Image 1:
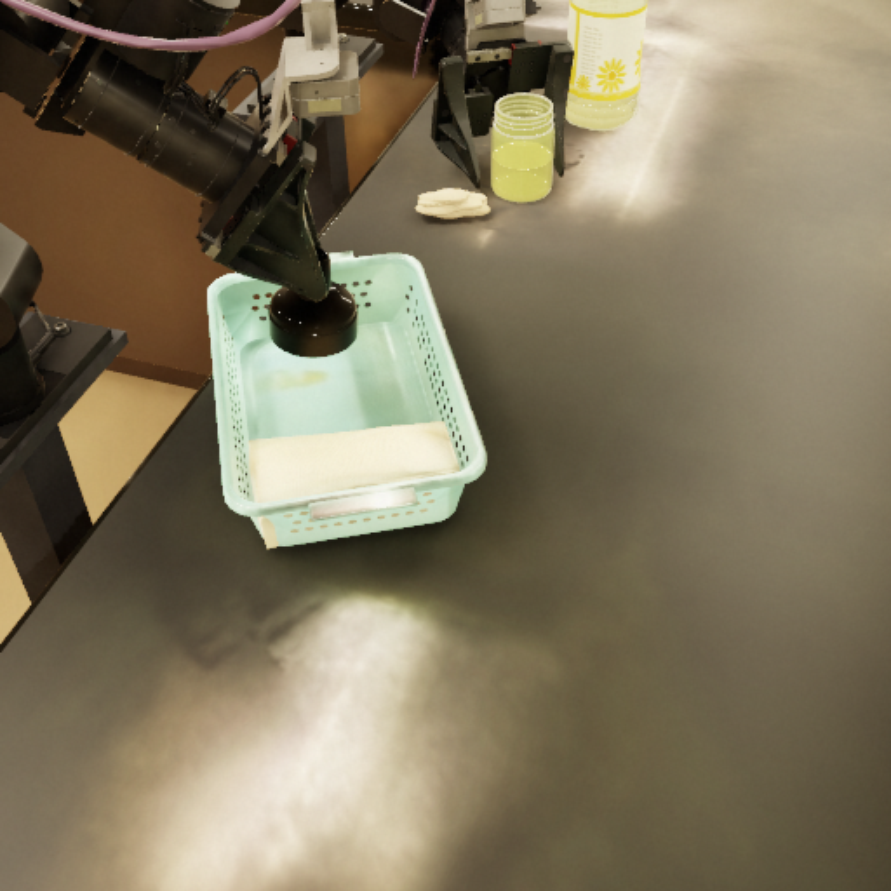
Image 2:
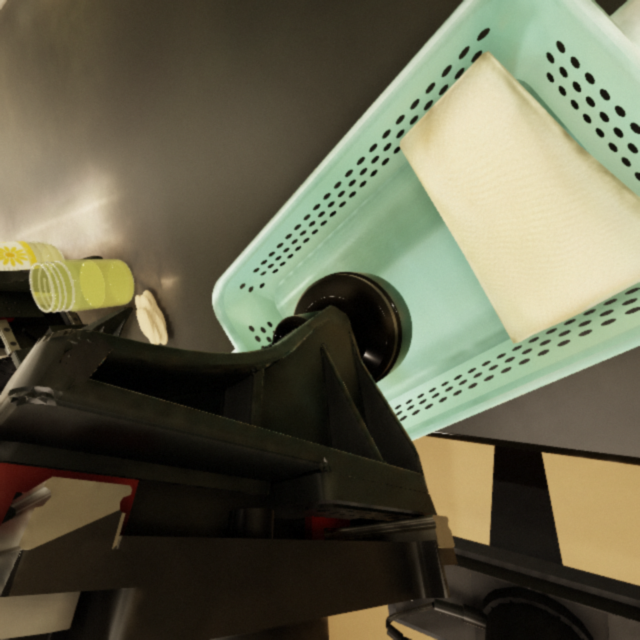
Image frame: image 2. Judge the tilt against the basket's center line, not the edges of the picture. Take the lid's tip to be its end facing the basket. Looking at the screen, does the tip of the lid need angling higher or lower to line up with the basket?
Higher
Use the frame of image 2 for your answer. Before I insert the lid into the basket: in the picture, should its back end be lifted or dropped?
Dropped
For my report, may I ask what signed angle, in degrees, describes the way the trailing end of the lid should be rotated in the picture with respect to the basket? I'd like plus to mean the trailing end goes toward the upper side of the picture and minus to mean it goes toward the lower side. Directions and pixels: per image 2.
-4°
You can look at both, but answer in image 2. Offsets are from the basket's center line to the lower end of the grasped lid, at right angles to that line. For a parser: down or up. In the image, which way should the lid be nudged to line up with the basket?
up
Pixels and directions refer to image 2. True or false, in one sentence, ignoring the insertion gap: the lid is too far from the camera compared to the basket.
True, it is too far from the camera.
